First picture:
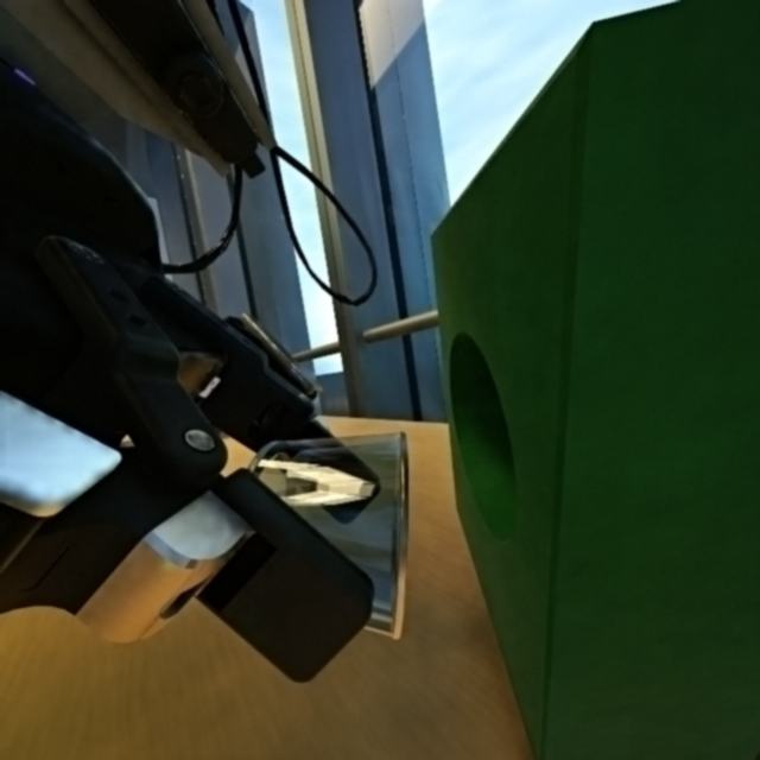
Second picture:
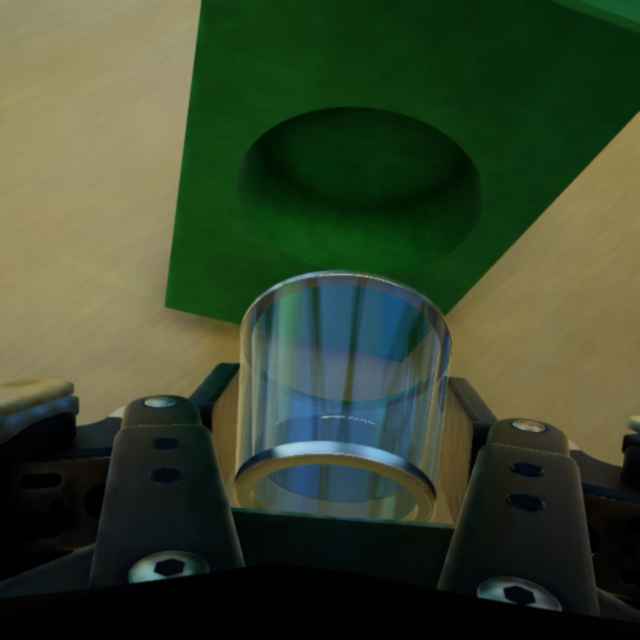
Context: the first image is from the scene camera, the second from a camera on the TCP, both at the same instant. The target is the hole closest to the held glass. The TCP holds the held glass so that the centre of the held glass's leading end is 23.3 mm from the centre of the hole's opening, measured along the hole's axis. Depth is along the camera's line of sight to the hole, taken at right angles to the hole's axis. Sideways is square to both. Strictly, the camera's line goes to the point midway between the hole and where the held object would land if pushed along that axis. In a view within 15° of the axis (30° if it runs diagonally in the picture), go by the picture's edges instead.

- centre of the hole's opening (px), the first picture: (472, 429)
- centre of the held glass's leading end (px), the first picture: (401, 519)
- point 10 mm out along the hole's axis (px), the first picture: (436, 434)
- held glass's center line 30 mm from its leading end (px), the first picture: (298, 511)
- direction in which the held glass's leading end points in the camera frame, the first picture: [1.00, 0.06, -0.04]
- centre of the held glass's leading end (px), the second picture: (345, 346)
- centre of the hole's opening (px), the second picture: (357, 204)
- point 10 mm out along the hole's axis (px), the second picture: (353, 240)
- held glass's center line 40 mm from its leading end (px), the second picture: (333, 505)
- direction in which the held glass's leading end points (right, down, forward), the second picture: [0.08, -0.74, 0.67]
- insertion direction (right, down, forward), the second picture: [0.11, -0.86, 0.50]
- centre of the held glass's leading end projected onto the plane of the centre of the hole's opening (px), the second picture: (354, 265)
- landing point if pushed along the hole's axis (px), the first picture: (483, 510)
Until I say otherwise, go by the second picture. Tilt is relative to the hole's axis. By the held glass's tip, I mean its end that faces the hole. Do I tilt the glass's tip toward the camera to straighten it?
Yes.
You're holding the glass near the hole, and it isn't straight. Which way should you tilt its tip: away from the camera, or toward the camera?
toward
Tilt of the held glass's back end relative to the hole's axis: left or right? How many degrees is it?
right, 1°
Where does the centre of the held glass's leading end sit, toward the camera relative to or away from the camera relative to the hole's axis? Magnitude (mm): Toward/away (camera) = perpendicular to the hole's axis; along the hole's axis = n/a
away, 23.2 mm
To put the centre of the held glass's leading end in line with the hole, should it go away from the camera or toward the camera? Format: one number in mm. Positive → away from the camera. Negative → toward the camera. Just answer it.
-23.2
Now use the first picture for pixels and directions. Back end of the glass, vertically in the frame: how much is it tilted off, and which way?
10°, up
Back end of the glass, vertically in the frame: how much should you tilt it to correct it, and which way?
10°, down
